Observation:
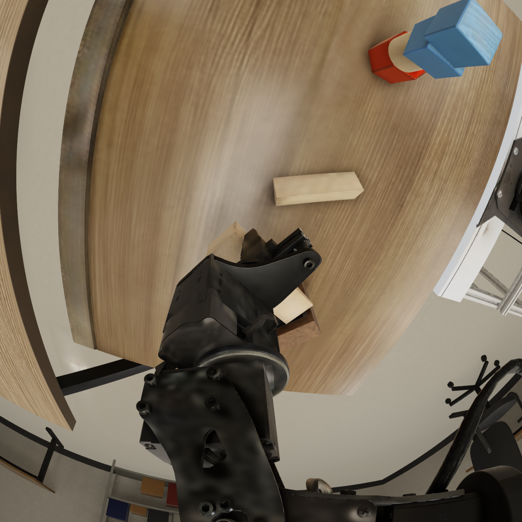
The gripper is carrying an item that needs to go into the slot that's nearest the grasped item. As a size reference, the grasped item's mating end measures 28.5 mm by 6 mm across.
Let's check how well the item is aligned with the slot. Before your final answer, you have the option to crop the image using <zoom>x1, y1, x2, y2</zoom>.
<zoom>210, 170, 410, 370</zoom>
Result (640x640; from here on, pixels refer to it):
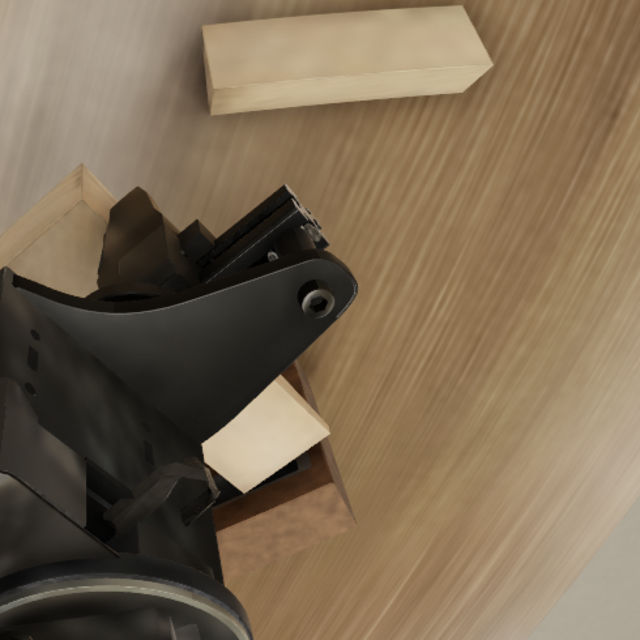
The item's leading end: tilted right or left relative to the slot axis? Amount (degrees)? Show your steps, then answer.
Leading end at [287, 461]
50 mm back along its center line: [159, 341]
If it were straight, that would be at [202, 317]
The difference has a component of 48.7 px left
At about 4.32 px/mm, that's 48.7 / 4.32 = 11.3 mm
Its rear end leans asin(11.3 / 50) = 13° that way, so its leading end points right
Answer: 13 deg right
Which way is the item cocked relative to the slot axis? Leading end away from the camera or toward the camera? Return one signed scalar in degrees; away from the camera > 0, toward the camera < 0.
-4
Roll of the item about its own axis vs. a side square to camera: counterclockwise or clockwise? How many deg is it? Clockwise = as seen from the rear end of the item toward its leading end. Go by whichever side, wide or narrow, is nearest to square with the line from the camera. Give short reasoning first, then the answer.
Across its leading end, its midline runs from [244, 490] to [331, 431]
Square to the camera, that would run from [249, 501] to [324, 421]
So it's rolled about 21° clockwise
Answer: 21 deg clockwise
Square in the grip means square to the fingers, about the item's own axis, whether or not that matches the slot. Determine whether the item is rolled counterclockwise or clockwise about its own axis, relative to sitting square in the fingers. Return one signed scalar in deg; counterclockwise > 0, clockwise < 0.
0
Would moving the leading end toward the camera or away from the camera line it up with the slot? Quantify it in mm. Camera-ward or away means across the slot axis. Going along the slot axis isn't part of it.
12.0 mm away
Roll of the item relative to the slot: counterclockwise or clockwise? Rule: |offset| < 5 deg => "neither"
neither
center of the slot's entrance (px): [239, 481]
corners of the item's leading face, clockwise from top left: [243, 485], [329, 426], [332, 435], [245, 495]
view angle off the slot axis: 50 deg
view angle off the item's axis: 55 deg
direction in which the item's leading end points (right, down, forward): [0.66, 0.65, 0.37]
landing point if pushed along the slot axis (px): [297, 478]
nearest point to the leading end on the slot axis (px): [228, 464]
